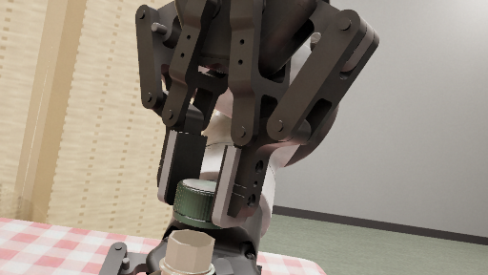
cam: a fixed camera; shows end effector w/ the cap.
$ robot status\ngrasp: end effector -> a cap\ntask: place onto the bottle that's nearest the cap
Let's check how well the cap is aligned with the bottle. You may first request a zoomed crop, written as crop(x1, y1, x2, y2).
crop(160, 165, 270, 275)
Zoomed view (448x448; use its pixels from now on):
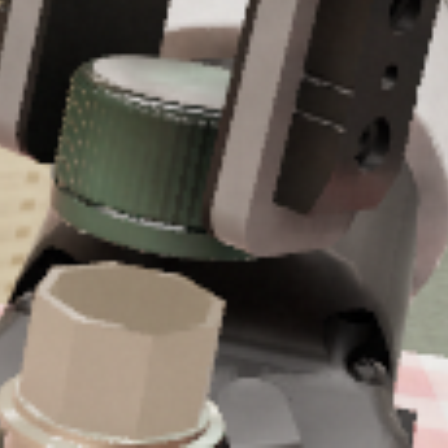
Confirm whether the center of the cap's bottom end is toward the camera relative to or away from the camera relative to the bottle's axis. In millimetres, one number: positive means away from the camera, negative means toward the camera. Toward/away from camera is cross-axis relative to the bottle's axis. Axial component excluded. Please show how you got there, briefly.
Bottom at x=168, y=220, bottle at x=131, y=296
Gap along the axis ≈ 11.6 mm
Pushed straight on, it lands at x=152, y=309
Its miss has a component of 9.5 px toward the camera
Scale that way ≈ 2.86 px/mm
Offset = 9.5 / 2.86 = 3.3 mm
Final answer: -3.3
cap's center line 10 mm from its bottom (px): x=183, y=141
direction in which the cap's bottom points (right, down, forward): [-0.19, 0.98, 0.07]
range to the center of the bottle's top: 22.1 cm
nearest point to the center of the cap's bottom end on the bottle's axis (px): x=146, y=208
